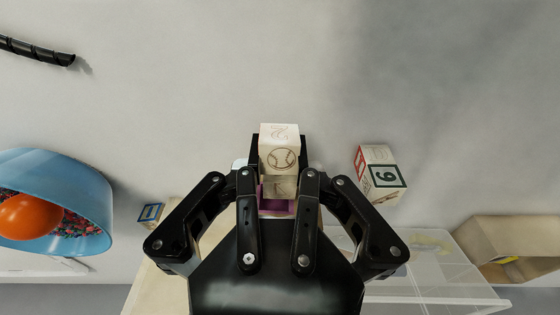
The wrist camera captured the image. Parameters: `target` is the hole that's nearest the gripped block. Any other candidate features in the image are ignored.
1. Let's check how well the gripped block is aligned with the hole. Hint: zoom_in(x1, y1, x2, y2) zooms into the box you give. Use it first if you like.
zoom_in(200, 80, 350, 230)
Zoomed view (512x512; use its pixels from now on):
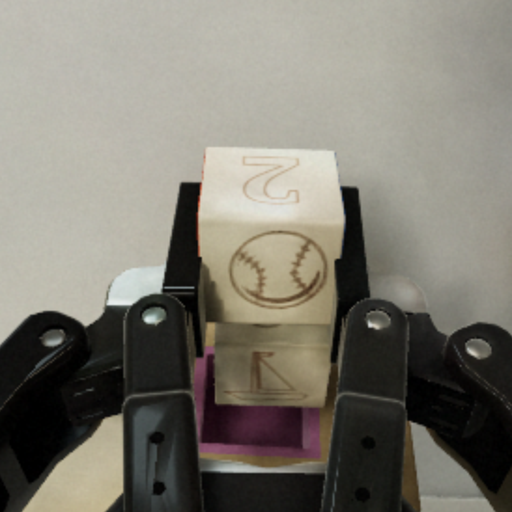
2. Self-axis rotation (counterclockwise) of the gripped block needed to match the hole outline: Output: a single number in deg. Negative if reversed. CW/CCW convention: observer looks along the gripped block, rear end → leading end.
-1
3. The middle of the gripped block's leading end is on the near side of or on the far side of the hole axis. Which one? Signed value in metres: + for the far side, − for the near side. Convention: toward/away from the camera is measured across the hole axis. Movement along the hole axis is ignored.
-0.0024
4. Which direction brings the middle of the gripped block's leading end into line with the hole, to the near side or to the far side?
far side
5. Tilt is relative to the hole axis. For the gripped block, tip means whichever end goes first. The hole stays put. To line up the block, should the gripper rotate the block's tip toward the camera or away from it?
Rotate the tip 9° away from the camera.
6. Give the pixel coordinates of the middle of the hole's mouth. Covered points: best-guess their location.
[255, 399]
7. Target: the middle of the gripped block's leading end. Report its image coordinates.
[266, 285]
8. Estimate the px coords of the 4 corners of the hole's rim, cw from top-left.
[206, 354], [307, 359], [309, 448], [198, 442]
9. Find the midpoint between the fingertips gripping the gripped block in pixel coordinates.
[269, 214]
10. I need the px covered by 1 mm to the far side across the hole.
2.9
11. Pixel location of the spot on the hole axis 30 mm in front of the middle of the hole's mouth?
[262, 335]
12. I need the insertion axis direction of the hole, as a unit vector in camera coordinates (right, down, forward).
[-0.08, 0.69, 0.72]
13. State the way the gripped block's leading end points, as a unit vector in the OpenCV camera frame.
[-0.04, 0.80, 0.61]
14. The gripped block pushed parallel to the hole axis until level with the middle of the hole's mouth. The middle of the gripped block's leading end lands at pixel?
[253, 406]
